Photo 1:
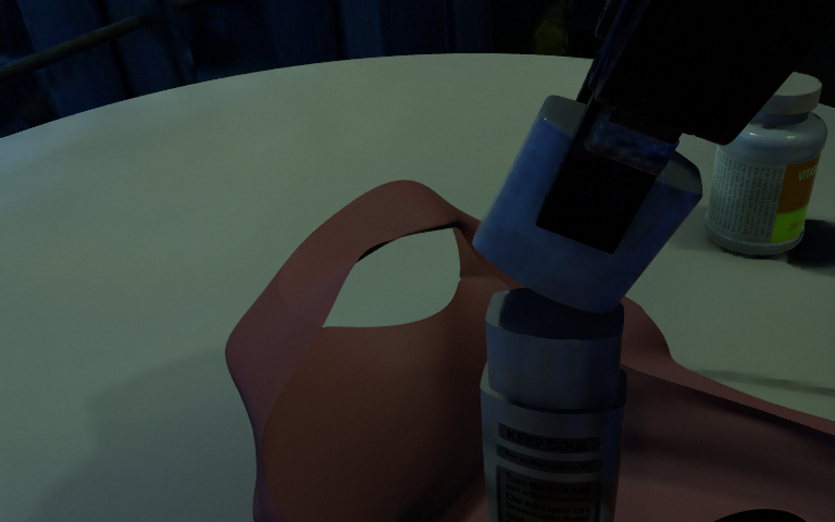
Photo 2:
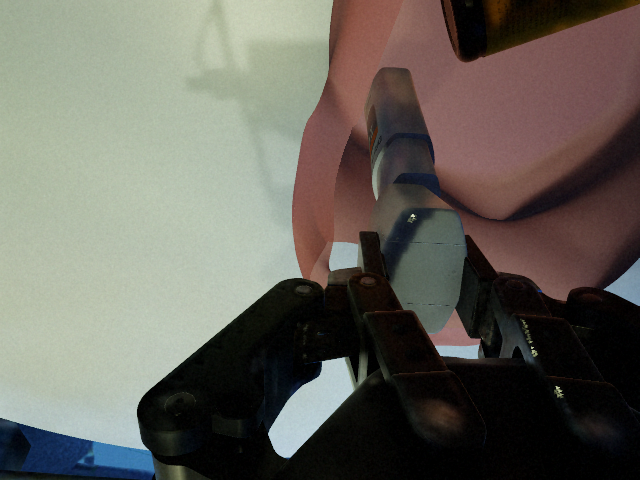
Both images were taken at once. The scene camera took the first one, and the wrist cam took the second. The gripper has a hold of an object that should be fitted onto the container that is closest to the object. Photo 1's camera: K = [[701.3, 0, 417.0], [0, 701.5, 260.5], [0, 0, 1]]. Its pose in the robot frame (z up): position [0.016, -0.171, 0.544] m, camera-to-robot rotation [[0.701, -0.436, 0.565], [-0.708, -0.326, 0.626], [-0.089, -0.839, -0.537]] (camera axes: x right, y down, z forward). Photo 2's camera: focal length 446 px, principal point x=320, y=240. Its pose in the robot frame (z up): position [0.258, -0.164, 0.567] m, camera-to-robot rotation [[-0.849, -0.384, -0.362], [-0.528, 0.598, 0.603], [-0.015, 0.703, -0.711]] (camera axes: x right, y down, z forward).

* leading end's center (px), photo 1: x=544, y=265
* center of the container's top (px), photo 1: x=554, y=312
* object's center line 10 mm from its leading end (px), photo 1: x=560, y=240
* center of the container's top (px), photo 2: x=409, y=209
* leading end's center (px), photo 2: x=400, y=235
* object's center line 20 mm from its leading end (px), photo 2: x=409, y=251
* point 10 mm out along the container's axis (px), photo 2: x=412, y=225
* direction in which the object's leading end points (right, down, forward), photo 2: [0.00, -0.31, 0.95]
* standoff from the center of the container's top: 13.2 mm
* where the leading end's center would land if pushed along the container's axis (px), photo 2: x=397, y=215
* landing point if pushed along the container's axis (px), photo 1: x=544, y=301
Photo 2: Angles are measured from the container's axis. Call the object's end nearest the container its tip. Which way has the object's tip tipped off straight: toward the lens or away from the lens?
Away from the lens, by 26°.
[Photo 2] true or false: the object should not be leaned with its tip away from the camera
true
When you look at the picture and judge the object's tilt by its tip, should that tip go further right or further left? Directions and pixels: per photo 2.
The tip should go further right.
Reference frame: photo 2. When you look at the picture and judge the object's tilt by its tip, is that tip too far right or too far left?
The tip is too far left.
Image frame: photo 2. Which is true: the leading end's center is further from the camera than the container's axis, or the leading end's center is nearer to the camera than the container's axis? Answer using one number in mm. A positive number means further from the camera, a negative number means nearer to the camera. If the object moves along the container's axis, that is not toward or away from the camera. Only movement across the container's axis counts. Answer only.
2.0
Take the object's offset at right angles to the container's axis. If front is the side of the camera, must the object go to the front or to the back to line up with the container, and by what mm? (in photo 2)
To the front, 2.0 mm.
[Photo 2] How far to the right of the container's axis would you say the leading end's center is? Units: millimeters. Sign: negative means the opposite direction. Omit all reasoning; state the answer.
-5.9
